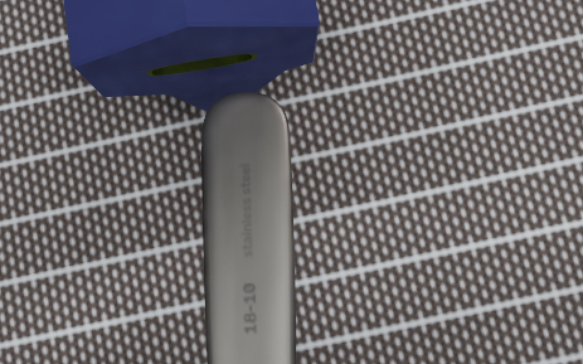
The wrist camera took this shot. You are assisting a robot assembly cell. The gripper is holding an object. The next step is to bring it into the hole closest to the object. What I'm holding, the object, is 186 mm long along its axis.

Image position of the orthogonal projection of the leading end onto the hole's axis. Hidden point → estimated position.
(208, 107)
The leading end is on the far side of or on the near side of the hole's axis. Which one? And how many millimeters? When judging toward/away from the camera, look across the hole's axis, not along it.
6.4 mm to the near side
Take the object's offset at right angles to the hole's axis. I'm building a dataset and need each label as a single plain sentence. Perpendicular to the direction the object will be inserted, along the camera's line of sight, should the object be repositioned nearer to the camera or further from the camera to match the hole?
It should be repositioned further from the camera.
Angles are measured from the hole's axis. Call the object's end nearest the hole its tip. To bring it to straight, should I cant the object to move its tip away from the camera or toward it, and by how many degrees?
Tip toward the camera, 14°
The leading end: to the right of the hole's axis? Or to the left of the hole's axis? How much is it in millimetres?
6.0 mm right
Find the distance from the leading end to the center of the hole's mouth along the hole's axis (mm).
7.2
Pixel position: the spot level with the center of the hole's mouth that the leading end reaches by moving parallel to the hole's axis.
(237, 48)
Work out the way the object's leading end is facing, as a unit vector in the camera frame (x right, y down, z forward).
[-0.01, -0.90, 0.43]
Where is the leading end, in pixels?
(244, 93)
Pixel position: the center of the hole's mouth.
(201, 64)
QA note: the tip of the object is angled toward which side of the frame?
Right
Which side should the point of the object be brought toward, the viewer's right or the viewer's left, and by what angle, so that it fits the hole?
The viewer's left, 7°
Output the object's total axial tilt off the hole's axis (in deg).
16
